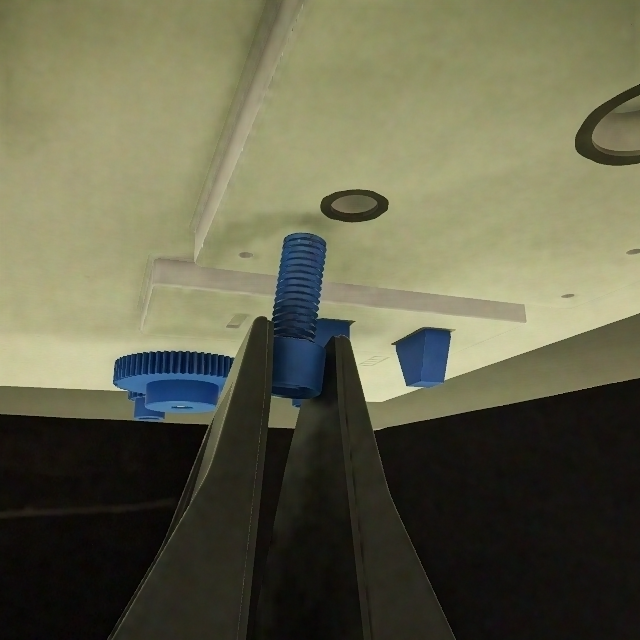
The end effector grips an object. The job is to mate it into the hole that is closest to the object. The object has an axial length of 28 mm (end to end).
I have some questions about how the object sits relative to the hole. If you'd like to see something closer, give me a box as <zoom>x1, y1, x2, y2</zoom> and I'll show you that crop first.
<zoom>160, 180, 420, 440</zoom>
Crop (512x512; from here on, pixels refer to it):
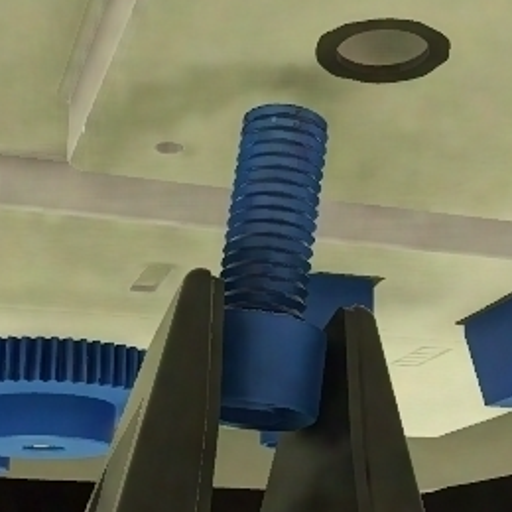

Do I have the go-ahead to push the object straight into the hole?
No. Swing the object's back end 7° to the right, pivoting on its leading end. Shift the object 9.3 mm to the right and 2.0 mm nearer to the camera. Then push it straight in.
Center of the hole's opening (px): (382,52)
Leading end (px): (286,123)
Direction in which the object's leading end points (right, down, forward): [0.11, -0.94, 0.31]
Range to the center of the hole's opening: 11.0 cm
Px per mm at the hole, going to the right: 10.6

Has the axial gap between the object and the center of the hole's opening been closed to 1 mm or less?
No
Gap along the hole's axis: 6.1 mm
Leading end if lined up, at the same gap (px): (384,111)
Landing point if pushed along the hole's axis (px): (285,65)
